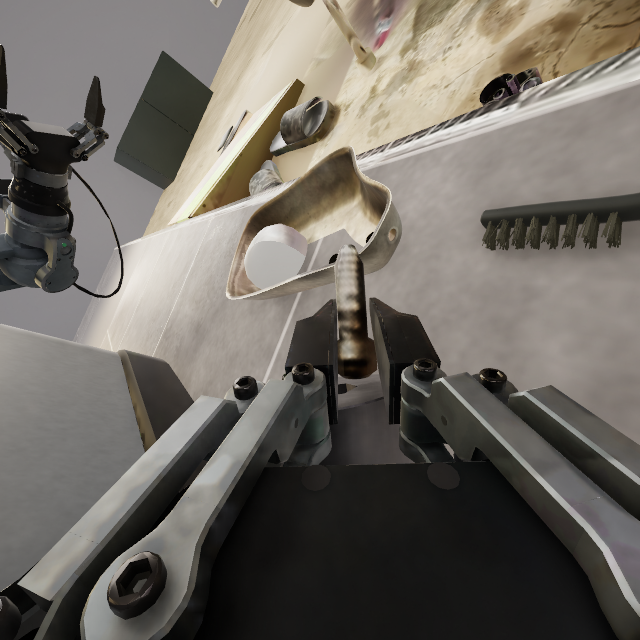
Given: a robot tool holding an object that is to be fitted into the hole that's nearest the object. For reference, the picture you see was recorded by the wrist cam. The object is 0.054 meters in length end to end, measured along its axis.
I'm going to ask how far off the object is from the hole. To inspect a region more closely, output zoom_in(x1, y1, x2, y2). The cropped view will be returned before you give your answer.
zoom_in(260, 220, 500, 460)
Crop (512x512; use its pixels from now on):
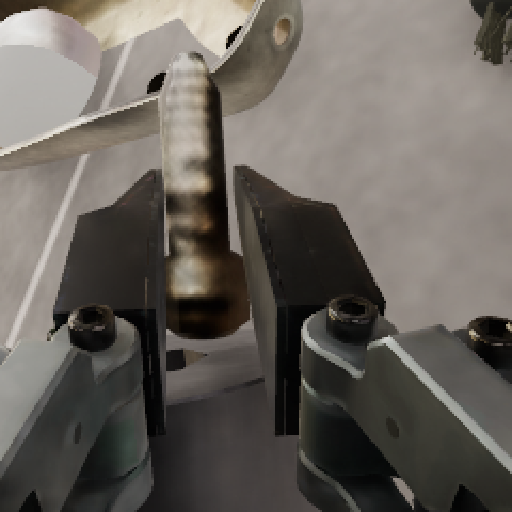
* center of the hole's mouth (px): [154, 362]
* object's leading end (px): [204, 333]
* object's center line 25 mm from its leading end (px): [196, 207]
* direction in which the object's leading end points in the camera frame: [0.07, 0.99, 0.07]
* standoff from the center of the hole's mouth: 4 mm
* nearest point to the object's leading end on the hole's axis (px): [150, 340]
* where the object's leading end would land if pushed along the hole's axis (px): [208, 355]
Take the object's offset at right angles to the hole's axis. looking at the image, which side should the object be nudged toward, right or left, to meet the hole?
left
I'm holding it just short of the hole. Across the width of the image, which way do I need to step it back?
To the left.
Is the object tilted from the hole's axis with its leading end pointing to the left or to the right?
left
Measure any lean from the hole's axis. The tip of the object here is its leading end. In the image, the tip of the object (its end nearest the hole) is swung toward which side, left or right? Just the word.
left
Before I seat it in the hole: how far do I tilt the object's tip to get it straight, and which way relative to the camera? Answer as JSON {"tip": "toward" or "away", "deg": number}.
{"tip": "toward", "deg": 5}
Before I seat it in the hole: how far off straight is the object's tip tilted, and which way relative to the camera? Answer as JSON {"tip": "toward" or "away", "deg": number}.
{"tip": "away", "deg": 5}
